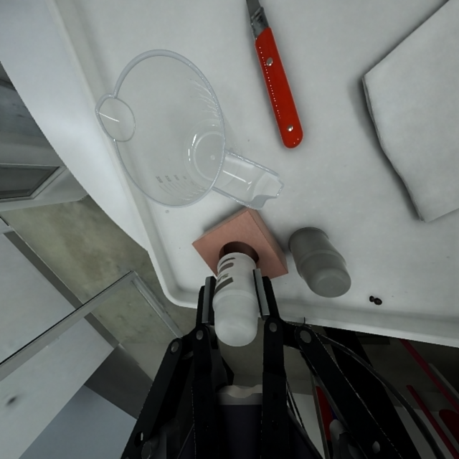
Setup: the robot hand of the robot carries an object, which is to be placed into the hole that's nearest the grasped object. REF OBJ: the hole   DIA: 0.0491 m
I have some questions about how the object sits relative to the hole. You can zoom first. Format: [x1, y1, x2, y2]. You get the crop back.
[150, 190, 320, 360]
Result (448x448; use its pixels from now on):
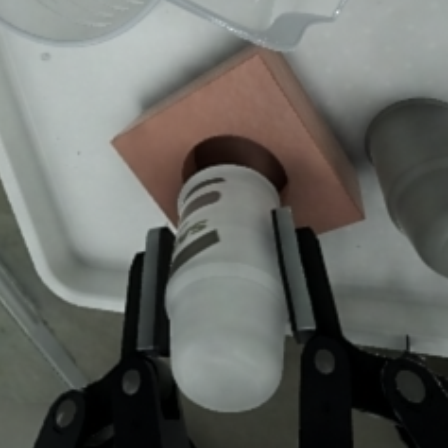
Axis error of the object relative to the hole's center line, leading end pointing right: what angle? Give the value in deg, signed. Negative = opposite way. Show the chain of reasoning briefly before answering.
Leading end at [228, 205]
50 mm back along its center line: [227, 309]
If it were straight, that would be at [194, 303]
The difference has a component of 33.2 px right
At about 3.23 px/mm, that's 33.2 / 3.23 = 10.3 mm
Its back end leans asin(10.3 / 50) = 12° that way, so its leading end points left
Answer: -12
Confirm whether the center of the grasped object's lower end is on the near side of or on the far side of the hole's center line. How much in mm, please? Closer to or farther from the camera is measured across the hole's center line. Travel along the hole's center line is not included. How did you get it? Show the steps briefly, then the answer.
Leading end at [228, 205], hole at [233, 183]
Gap along the axis ≈ 6.7 mm
Pushed straight in, it lands at [231, 196]
Its miss has a component of 12.3 px to the far side
Scale that way ≈ 1.78 px/mm
Offset = 12.3 / 1.78 = 6.9 mm
Answer: 6.9 mm to the far side
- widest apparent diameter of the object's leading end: 99 px
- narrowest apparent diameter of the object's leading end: 80 px
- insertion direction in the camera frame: [0.27, -0.37, 0.89]
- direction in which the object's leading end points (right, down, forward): [0.06, -0.39, 0.92]
